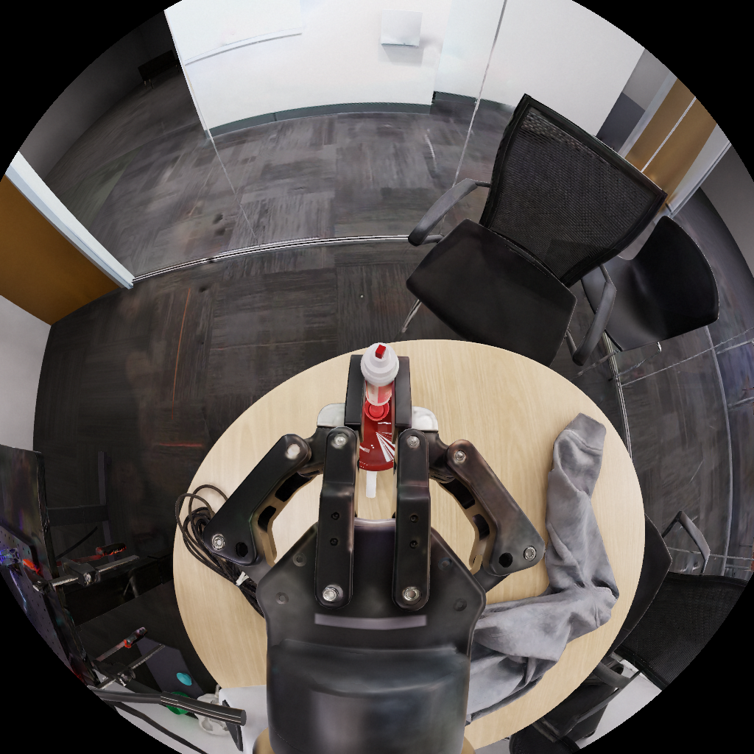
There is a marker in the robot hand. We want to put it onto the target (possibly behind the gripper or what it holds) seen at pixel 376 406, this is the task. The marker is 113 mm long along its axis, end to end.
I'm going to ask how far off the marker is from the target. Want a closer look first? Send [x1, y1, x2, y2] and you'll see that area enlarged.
[330, 340, 430, 440]
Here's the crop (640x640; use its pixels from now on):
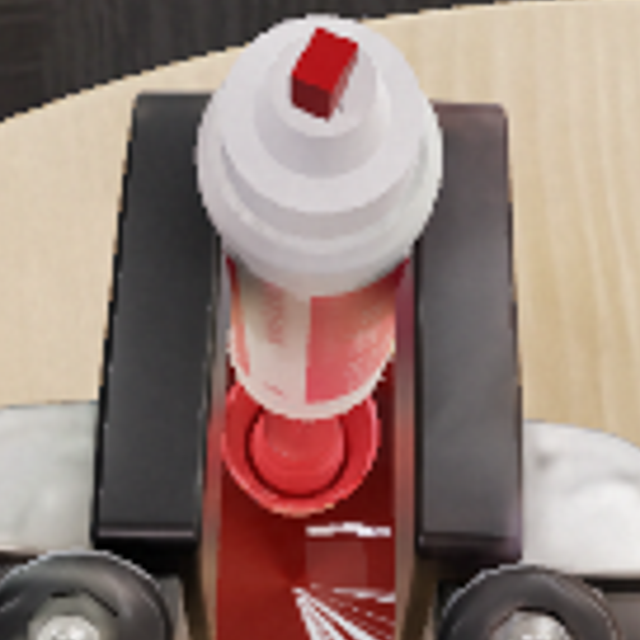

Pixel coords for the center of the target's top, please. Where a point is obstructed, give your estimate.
[300, 423]

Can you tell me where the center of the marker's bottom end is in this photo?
[308, 342]

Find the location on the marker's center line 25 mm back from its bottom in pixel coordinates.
[310, 307]

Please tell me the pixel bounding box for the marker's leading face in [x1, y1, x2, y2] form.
[229, 265, 387, 421]

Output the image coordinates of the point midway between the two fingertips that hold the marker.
[317, 164]

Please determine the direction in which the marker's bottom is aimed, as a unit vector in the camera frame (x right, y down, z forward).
[0.00, 0.20, 0.98]

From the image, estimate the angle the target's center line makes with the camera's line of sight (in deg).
10°

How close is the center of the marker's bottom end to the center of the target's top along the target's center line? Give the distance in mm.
Unclear from nearly end-on: roughly 0 to 21 mm. A look from the side would settle it.

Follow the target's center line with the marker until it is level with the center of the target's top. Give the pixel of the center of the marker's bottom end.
[308, 346]

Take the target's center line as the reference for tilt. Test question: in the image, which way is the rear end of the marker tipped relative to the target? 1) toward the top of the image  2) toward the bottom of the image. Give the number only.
2

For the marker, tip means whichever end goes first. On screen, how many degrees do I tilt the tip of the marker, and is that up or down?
4°, down

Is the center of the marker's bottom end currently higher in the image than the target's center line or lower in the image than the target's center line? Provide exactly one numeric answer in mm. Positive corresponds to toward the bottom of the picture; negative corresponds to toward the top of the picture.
-9

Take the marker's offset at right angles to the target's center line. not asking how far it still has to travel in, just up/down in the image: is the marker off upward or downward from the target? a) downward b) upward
b

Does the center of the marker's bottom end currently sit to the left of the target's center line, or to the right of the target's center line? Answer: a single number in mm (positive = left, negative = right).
-1

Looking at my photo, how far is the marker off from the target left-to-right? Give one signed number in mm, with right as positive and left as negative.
+1 mm

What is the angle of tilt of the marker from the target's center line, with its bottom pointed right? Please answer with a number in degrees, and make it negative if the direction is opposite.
+1
